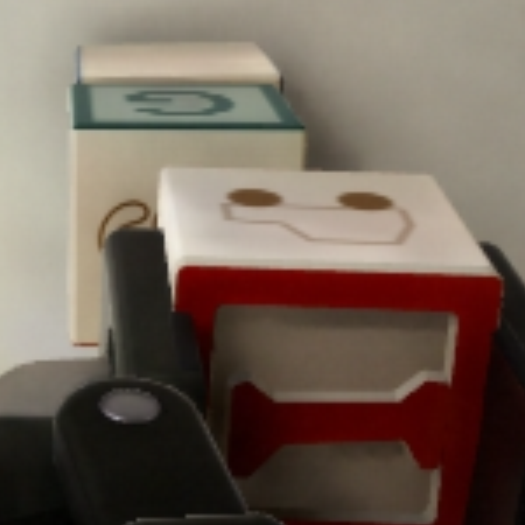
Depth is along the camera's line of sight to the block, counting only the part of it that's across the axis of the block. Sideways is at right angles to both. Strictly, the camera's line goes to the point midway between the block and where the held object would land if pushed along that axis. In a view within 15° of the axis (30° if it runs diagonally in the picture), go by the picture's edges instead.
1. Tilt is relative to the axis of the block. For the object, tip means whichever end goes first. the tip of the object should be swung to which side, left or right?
left

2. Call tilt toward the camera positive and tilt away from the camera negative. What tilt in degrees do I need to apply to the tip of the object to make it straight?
-4°

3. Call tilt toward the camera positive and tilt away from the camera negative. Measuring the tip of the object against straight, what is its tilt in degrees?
+4°

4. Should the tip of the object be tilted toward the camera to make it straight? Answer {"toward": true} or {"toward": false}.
{"toward": false}

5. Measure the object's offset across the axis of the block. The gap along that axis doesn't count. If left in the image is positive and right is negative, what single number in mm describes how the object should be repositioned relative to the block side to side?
+9 mm

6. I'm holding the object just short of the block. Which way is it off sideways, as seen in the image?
Right.
